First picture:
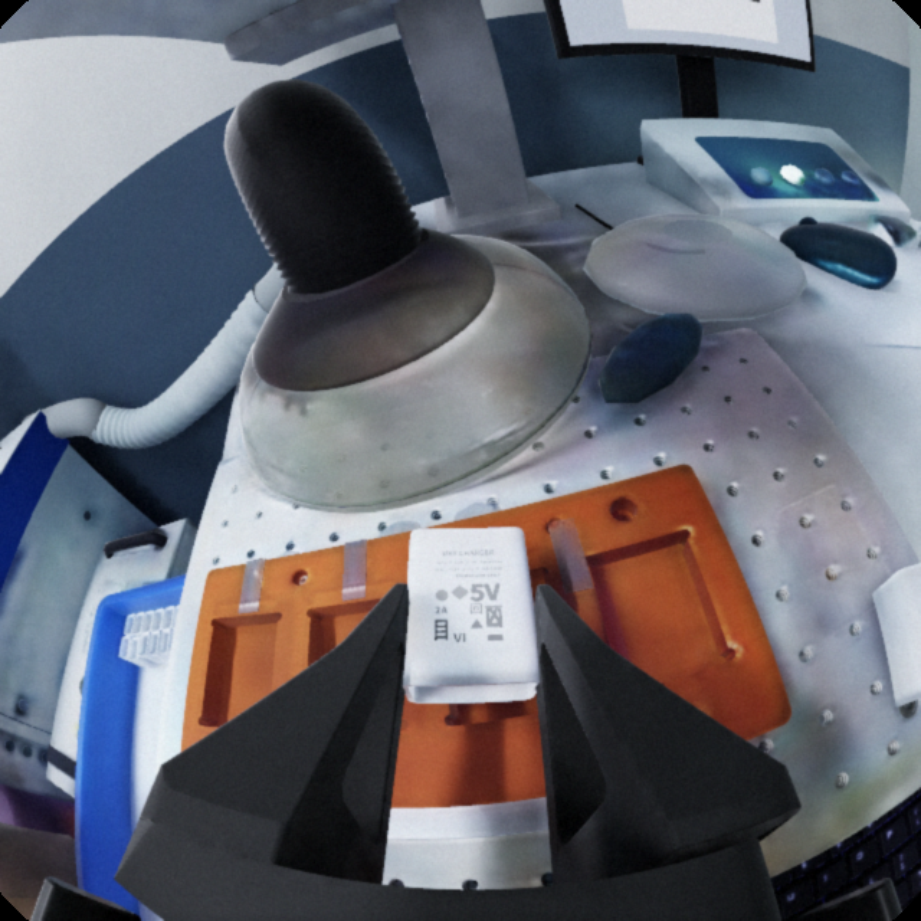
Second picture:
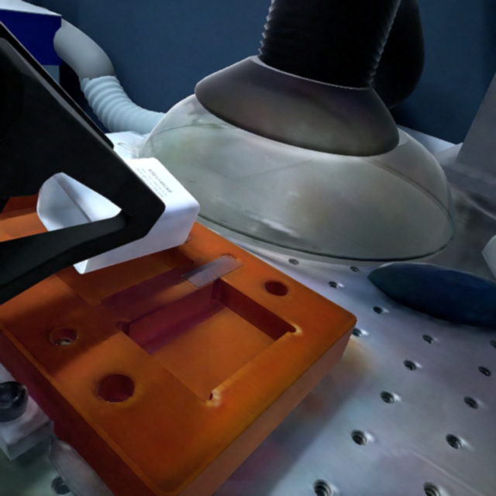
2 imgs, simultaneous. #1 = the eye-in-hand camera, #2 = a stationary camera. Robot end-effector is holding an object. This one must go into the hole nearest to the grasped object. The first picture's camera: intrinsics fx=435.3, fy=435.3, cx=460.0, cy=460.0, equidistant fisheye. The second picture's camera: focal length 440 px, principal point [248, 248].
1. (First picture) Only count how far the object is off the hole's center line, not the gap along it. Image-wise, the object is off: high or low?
High
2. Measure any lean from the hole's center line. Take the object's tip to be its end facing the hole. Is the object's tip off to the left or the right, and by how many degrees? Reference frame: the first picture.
The left, 15°
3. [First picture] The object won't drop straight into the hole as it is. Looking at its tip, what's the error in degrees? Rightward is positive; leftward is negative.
-15°
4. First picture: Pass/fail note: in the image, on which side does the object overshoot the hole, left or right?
Left
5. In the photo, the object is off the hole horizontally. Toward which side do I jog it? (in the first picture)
The right side
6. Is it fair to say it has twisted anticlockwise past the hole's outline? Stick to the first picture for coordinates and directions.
No
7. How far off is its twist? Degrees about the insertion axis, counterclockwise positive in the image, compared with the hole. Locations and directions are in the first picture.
-4
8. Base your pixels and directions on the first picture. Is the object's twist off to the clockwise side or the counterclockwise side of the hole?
clockwise
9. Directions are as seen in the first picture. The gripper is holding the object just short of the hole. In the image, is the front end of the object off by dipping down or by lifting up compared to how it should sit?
down
